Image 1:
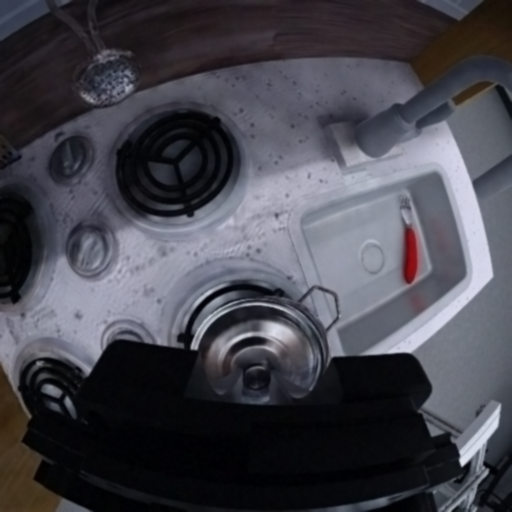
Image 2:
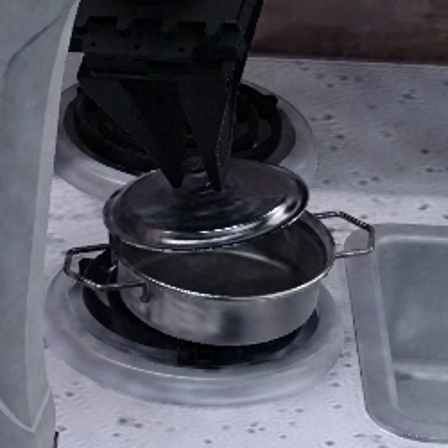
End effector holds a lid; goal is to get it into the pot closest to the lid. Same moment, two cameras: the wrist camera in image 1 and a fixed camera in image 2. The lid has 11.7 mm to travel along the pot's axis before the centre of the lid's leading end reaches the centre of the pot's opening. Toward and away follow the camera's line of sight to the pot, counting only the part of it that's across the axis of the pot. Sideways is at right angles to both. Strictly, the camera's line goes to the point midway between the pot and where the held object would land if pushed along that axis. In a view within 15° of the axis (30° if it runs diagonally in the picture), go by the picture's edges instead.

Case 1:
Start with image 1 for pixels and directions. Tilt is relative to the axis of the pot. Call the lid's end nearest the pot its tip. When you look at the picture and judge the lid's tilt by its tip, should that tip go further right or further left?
The tip should go further left.
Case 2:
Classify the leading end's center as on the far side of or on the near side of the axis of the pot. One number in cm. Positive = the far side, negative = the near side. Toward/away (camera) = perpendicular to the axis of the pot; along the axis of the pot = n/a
-0.95
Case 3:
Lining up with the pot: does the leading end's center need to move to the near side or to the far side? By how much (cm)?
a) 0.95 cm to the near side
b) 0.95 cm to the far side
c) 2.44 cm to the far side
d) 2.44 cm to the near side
b
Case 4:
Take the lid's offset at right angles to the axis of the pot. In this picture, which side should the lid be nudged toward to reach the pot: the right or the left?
It should be nudged toward the right.
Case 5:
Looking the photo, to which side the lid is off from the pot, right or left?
Left
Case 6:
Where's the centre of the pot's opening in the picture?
(268, 364)
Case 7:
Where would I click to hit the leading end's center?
(257, 364)
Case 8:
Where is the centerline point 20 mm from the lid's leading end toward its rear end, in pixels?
(256, 376)
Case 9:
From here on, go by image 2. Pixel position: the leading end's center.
(205, 205)
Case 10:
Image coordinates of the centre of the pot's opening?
(222, 239)
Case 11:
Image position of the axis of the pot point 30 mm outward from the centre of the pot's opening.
(228, 179)
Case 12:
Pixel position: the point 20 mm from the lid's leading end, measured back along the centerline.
(200, 164)
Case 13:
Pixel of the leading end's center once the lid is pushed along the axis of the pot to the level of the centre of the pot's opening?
(203, 228)
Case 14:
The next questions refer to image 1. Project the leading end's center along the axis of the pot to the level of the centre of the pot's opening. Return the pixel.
(253, 358)
